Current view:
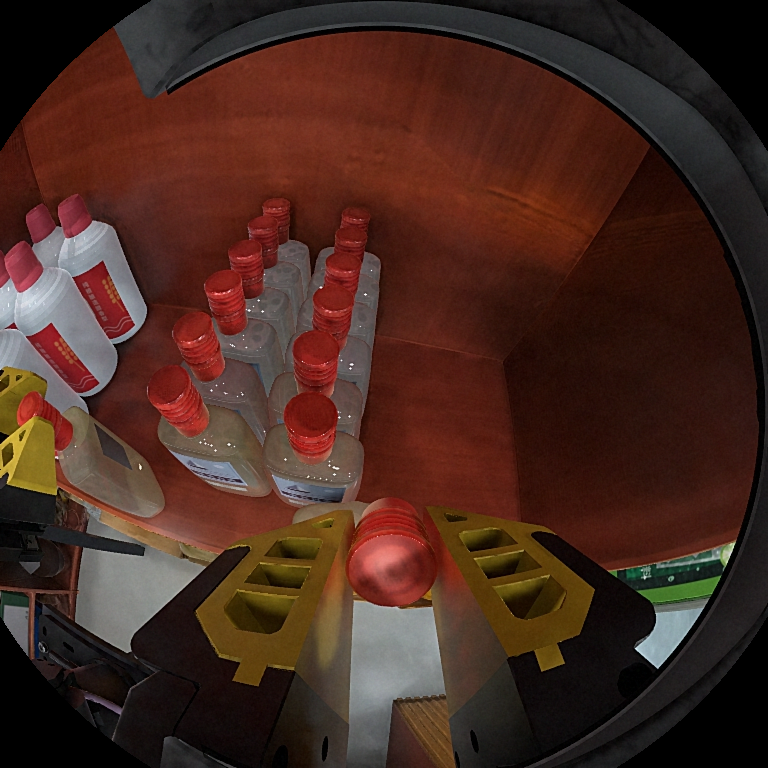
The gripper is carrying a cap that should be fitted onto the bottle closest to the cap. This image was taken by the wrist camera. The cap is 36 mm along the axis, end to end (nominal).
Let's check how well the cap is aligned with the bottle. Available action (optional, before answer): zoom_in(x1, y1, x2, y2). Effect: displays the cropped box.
zoom_in(290, 420, 460, 590)
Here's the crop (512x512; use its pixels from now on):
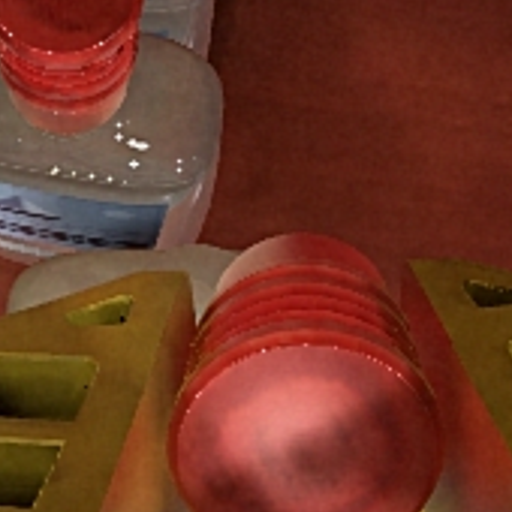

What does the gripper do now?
Tilt the cap's tail end 10° right and 25° up in the image, pivoting on its leading end. Shift the cap 10.5 mm left and 1.3 mm up in the image. Then guide it straight on.
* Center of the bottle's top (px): [199, 313]
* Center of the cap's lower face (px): [301, 315]
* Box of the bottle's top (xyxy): [125, 243, 271, 384]
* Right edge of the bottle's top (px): [271, 316]
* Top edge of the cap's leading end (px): [301, 231]
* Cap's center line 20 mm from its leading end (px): [303, 381]
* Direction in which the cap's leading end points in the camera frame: [0.01, 0.12, 0.99]

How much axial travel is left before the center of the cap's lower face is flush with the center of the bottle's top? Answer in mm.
Unclear when looking along the axis: about 7 to 20 mm. A side view would settle it.
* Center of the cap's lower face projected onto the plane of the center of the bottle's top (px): [280, 326]
